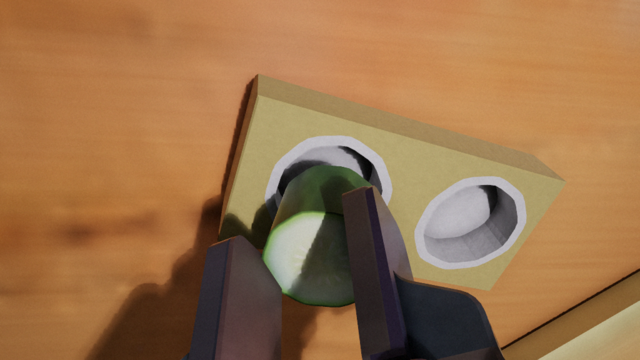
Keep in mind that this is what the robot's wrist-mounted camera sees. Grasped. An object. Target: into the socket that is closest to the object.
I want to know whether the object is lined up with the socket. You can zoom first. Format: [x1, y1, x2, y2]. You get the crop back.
[230, 90, 440, 300]
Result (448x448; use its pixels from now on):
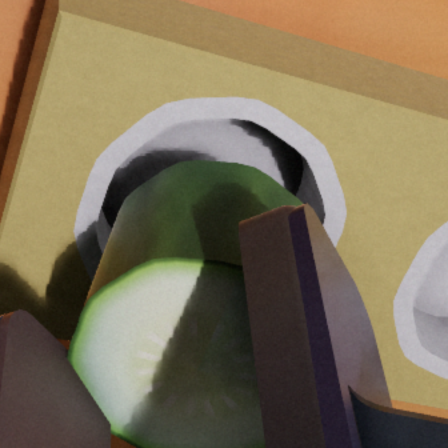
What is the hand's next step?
Swing the object's back end 13° right and 4° to the far side, pivoting on its leading end. Move the object 0.7 mm right and 2.4 mm to the near side. Then guide it straight in.
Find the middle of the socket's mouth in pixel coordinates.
(211, 222)
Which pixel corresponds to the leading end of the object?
(215, 260)
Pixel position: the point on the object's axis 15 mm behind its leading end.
(203, 327)
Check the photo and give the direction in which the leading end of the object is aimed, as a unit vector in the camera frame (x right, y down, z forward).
[0.12, -0.49, 0.87]
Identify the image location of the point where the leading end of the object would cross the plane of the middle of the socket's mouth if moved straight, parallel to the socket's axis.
(209, 237)
